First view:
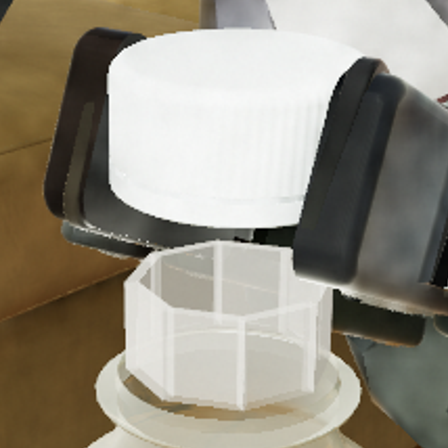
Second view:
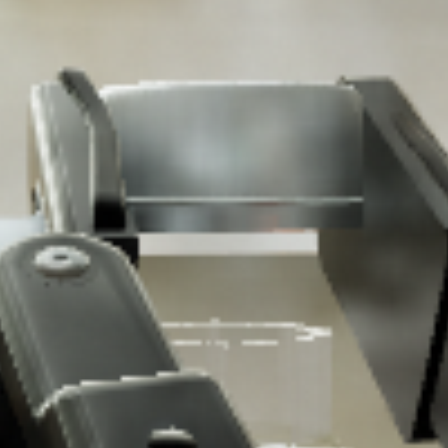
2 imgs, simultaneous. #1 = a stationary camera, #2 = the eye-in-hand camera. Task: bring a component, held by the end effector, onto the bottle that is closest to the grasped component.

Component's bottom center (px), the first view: [240, 181]
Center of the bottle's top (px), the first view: [229, 277]
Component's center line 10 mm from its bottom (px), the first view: [241, 93]
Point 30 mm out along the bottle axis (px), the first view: [234, 11]
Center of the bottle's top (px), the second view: [219, 332]
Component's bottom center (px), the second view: [224, 228]
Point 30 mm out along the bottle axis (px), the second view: [219, 39]
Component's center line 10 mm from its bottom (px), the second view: [223, 129]
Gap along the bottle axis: 10.8 mm
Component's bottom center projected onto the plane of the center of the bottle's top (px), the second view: [223, 334]
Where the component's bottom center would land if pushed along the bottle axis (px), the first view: [238, 271]
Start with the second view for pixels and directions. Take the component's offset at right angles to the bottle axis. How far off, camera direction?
2.0 mm too close to the camera.
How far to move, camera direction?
2.0 mm away from the camera.
